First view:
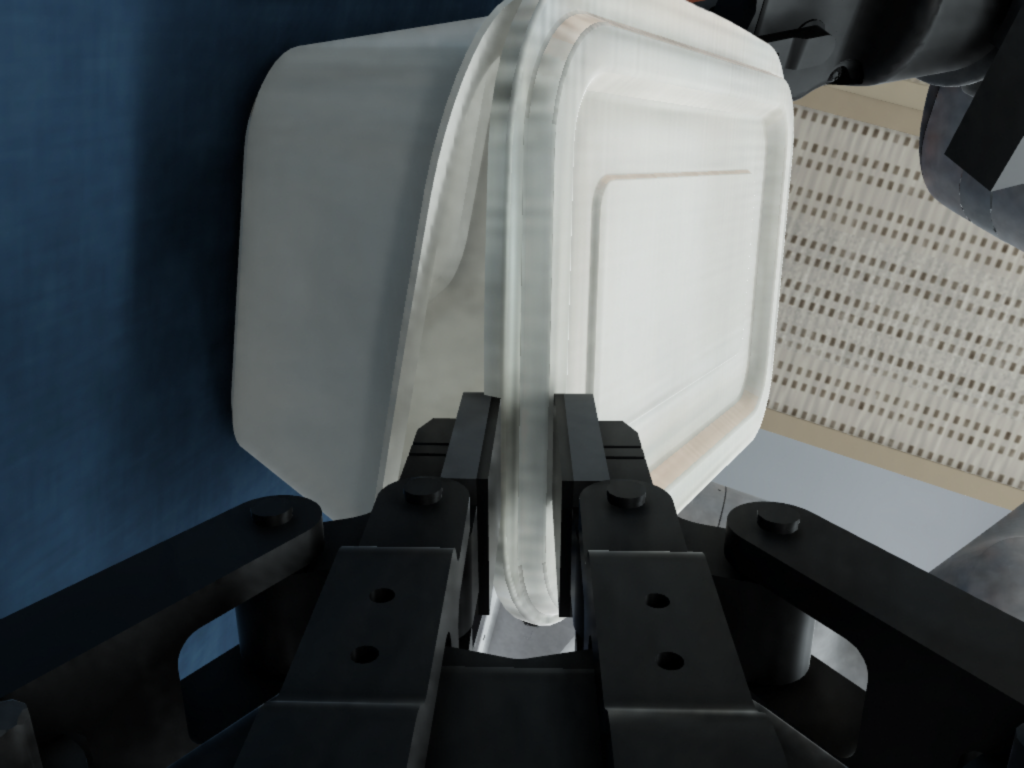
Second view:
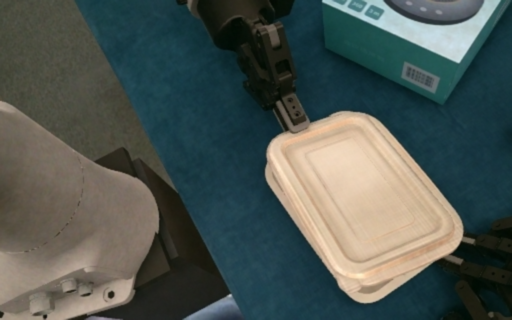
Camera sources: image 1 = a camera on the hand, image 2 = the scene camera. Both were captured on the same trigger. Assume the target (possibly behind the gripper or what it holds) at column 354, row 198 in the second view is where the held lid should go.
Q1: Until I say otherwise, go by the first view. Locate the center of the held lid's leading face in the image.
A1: (672, 282)
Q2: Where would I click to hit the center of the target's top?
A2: (538, 246)
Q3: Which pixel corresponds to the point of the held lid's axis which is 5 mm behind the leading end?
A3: (691, 284)
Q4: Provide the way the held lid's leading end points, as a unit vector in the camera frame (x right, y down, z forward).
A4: [-0.87, -0.14, 0.47]
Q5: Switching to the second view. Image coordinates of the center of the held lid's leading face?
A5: (356, 187)
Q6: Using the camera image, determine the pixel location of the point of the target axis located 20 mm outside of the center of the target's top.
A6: (355, 192)
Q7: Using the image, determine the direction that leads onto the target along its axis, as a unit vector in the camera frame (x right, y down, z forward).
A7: [0.18, 0.37, 0.91]
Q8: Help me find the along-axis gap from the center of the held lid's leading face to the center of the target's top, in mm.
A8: 36.0 mm
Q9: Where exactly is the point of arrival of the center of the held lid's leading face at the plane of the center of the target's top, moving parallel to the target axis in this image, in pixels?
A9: (356, 198)
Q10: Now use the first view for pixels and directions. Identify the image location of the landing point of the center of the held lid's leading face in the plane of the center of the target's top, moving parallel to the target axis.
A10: (540, 242)
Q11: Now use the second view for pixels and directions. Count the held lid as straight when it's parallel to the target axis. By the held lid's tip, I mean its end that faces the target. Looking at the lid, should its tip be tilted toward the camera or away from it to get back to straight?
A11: away
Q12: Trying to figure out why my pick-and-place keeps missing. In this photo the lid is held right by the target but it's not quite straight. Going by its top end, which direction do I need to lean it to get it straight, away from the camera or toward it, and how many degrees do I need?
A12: Toward the camera, 20.0°
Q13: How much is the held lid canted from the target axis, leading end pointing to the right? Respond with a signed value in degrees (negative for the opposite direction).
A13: -4.2
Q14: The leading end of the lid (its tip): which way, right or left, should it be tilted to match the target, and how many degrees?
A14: Right, 4.2°
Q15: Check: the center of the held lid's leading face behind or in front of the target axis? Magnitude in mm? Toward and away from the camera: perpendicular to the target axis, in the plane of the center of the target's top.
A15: In front, 0.1 mm
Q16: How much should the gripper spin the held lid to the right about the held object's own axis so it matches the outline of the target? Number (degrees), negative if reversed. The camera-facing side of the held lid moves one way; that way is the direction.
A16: 8.8
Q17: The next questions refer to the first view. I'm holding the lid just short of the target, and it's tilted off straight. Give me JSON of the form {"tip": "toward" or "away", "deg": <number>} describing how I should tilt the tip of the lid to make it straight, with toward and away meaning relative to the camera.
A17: {"tip": "toward", "deg": 17.3}
